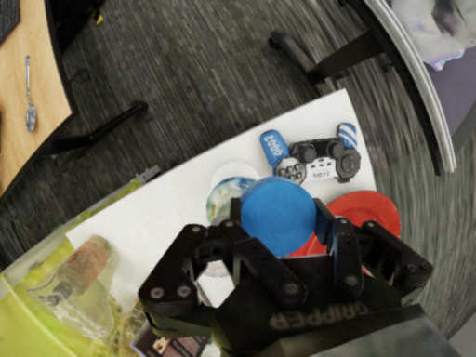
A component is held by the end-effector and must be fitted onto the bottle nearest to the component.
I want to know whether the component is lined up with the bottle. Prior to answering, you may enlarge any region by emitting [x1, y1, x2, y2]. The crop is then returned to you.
[180, 140, 340, 300]
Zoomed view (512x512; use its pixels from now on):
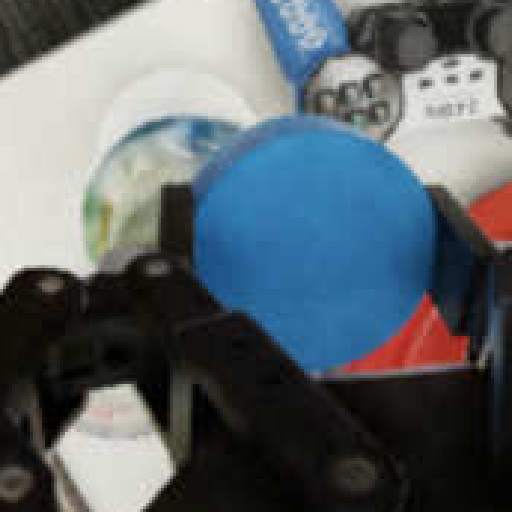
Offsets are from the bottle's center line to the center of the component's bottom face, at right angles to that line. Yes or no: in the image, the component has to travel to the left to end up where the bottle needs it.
Yes
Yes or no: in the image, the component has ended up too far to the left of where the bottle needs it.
No
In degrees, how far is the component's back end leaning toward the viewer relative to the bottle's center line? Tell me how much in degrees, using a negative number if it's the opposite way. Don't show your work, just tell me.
+5
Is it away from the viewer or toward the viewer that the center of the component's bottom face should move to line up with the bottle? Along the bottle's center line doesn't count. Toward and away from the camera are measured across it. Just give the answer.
Away
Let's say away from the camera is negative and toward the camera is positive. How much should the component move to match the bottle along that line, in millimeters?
-8.3 mm
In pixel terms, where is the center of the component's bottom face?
[298, 229]
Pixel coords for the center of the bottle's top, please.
[197, 267]
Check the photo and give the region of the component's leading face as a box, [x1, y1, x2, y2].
[182, 115, 407, 333]
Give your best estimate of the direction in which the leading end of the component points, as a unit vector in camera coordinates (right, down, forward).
[-0.03, -0.16, 0.99]
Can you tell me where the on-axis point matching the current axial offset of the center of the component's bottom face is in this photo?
[201, 291]
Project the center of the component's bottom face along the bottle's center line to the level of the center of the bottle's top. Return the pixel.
[287, 209]
